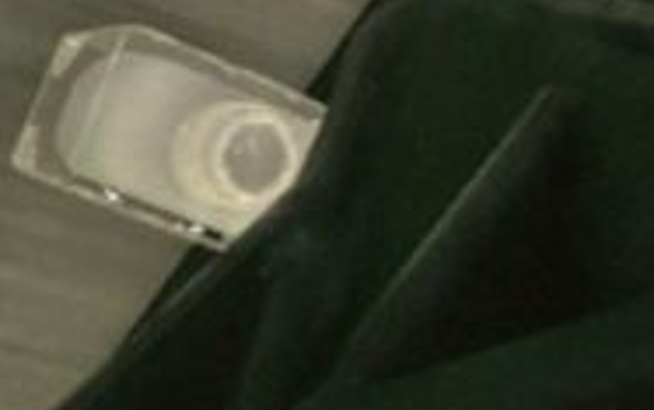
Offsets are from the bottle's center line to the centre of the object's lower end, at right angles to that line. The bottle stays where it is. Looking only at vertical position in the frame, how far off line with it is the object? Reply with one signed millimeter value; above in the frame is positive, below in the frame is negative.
+3.1 mm

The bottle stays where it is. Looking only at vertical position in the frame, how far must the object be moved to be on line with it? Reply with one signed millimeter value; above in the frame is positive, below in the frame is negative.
-3.1 mm

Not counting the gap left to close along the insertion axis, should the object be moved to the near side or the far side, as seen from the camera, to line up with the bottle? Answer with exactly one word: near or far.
near

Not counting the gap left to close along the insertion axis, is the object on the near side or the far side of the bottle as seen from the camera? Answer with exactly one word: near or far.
far
